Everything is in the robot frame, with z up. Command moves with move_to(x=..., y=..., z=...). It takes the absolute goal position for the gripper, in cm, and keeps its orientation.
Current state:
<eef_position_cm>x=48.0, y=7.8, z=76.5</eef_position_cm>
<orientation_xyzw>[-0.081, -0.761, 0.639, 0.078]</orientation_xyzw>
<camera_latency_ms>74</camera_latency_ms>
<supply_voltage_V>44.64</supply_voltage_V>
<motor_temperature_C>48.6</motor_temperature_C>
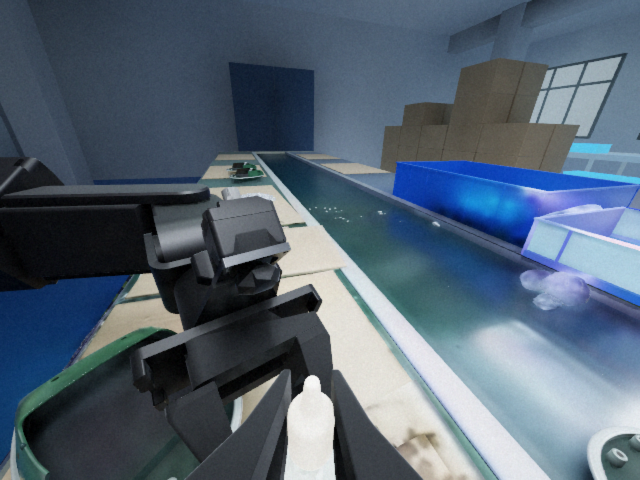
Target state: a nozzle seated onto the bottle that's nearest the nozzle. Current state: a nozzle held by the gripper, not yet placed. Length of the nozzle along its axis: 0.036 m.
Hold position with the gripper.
move_to(x=48.0, y=7.8, z=76.5)
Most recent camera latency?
74 ms
